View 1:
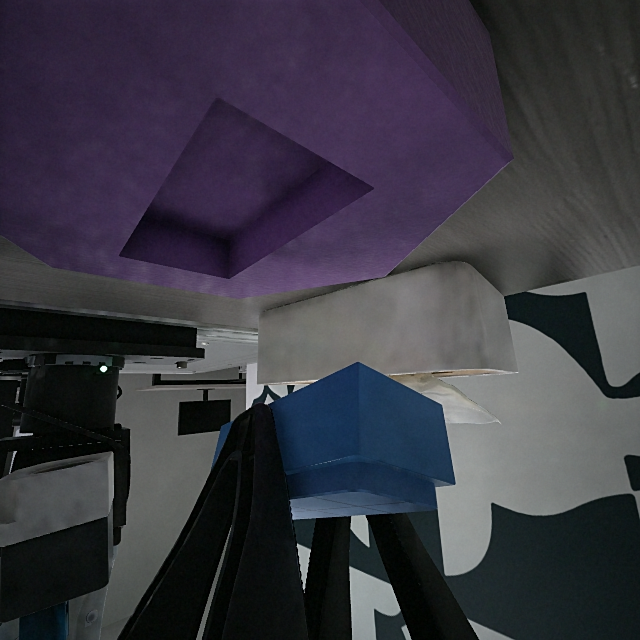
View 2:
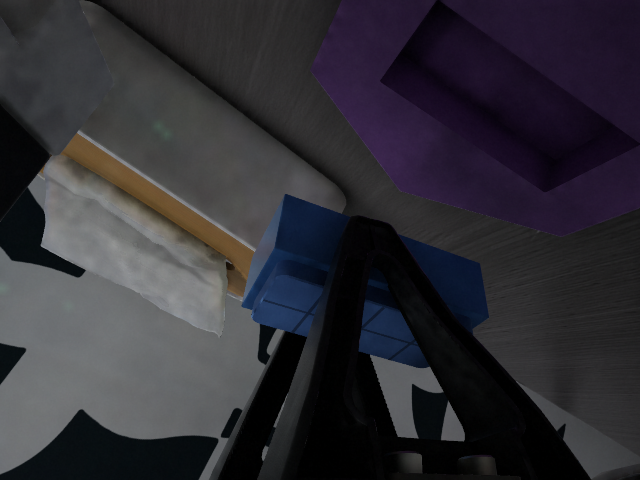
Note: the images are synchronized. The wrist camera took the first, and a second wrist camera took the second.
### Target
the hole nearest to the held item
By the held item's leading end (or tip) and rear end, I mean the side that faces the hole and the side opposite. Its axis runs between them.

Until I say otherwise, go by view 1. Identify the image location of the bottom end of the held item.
(318, 416)

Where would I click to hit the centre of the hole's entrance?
(225, 227)

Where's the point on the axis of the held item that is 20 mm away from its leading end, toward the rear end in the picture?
(313, 490)

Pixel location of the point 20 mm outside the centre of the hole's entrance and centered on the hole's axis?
(223, 306)

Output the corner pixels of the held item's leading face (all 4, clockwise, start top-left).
(220, 425), (358, 360), (443, 404), (295, 447)

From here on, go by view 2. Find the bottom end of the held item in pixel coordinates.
(363, 259)

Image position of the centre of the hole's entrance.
(499, 110)

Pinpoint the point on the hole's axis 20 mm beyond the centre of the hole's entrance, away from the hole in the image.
(478, 161)

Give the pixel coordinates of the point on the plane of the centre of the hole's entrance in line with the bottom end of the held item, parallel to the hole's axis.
(416, 149)

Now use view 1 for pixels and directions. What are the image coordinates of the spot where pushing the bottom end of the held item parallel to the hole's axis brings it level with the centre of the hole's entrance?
(312, 268)

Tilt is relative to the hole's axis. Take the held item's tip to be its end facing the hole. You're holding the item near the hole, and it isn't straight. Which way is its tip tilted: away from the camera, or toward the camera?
away

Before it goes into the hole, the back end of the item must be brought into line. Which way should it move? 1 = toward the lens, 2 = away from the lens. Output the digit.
2

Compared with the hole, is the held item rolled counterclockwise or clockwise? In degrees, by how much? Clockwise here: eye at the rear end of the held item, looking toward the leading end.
Counterclockwise, 1 degree

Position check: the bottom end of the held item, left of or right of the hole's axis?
Right

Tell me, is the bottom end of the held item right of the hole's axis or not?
Yes

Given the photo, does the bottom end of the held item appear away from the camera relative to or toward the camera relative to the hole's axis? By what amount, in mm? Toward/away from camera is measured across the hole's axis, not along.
Away, 26.0 mm

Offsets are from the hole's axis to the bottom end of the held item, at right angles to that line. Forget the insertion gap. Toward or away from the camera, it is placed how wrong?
Too far away from the camera

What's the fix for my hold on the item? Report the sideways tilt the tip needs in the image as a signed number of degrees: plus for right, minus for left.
-8°

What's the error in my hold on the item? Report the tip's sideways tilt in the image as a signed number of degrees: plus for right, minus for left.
8°
